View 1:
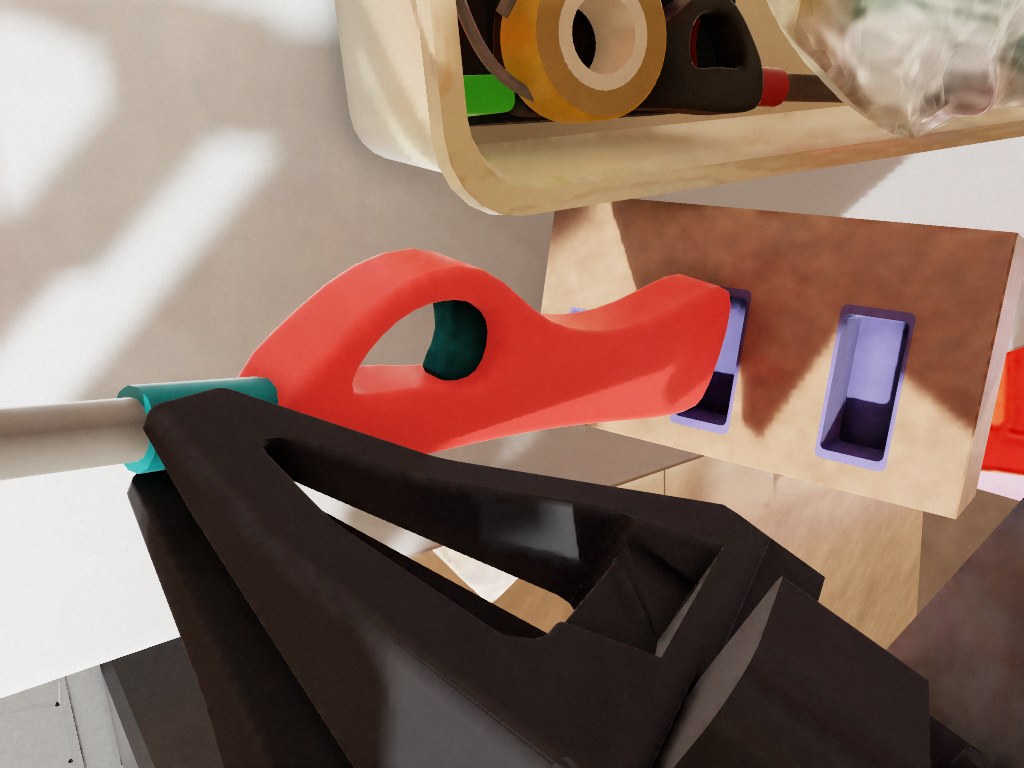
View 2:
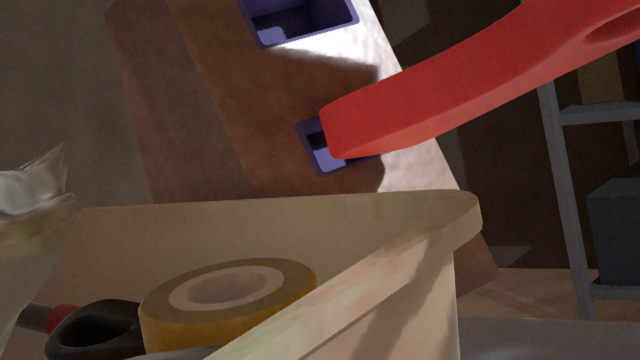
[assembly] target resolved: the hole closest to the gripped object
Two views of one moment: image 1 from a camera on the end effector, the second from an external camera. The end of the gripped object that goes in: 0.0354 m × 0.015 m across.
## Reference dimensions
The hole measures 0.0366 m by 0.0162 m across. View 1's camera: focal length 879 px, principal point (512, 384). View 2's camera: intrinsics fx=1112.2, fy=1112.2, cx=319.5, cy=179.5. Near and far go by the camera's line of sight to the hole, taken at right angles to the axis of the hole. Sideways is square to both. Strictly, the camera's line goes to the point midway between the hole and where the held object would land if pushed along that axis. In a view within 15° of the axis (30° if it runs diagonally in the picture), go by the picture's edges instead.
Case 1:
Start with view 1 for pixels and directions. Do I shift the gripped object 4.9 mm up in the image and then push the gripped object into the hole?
Not yet. That move goes the wrong way. Tilt the gripped object's tail end 5° toward the camera, pivoting on its leading end. Twist it 8° counterclockwise, as seen from its tail end. Move the gripped object 4.9 mm down in the image. Then slide it straight in.
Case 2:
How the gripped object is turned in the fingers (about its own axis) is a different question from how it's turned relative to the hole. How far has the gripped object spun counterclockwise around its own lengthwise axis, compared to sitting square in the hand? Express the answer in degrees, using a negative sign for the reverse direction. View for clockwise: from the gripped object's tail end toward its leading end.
16
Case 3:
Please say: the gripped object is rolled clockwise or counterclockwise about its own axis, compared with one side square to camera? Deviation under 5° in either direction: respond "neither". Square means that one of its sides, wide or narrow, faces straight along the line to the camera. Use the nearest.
Clockwise
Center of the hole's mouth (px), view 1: (709, 358)
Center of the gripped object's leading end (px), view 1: (699, 341)
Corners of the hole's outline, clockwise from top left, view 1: (693, 290), (747, 298), (725, 426), (673, 414)
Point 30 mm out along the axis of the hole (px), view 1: (665, 361)
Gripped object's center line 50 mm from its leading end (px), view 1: (600, 348)
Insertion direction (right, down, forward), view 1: [0.56, -0.05, 0.82]
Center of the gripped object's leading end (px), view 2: (358, 133)
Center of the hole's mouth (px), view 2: (357, 132)
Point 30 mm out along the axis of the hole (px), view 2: (411, 94)
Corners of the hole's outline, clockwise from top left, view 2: (300, 124), (389, 94), (411, 140), (323, 173)
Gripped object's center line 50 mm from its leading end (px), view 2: (466, 77)
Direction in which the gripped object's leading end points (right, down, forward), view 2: [-0.54, 0.26, 0.80]
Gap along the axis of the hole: 6.0 mm
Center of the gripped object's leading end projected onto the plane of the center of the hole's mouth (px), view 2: (348, 140)
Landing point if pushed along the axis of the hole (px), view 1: (707, 341)
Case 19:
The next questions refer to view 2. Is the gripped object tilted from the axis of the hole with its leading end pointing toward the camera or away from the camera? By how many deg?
Toward, 1°
